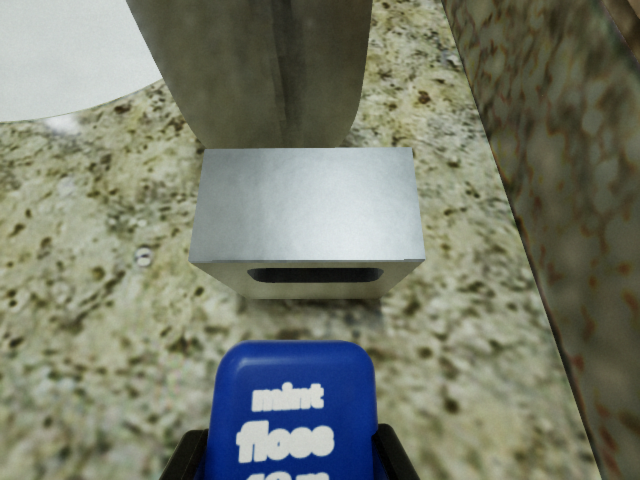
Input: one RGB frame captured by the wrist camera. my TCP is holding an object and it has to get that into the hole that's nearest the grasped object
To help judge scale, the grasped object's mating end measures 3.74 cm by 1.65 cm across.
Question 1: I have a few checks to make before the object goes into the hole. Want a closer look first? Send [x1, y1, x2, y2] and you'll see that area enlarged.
[100, 120, 460, 480]
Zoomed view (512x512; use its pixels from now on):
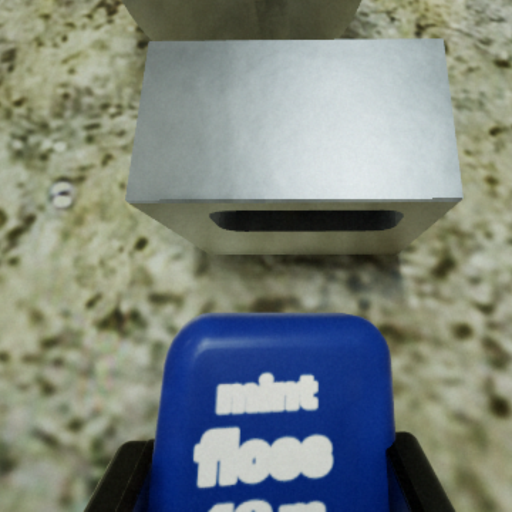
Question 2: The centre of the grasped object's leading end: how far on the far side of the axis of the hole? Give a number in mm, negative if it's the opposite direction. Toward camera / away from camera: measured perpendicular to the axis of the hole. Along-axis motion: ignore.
-18
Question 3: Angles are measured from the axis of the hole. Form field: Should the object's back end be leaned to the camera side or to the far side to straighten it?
The back end should be leaned 4° to the camera side.
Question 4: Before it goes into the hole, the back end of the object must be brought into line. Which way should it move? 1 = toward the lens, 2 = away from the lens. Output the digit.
1
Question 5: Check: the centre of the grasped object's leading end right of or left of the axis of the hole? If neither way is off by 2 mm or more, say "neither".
left
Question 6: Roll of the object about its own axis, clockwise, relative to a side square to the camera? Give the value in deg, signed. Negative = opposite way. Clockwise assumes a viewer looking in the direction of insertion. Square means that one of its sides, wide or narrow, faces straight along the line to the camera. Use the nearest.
10
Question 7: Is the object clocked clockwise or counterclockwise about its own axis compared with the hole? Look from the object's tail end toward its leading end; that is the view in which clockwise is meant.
clockwise
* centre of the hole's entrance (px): (306, 221)
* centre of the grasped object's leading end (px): (280, 313)
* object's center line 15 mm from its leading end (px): (277, 410)
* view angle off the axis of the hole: 77 degrees
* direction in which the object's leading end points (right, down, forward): [0.01, -0.97, 0.26]
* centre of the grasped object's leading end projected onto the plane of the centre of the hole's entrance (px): (283, 200)
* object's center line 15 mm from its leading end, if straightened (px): (278, 412)
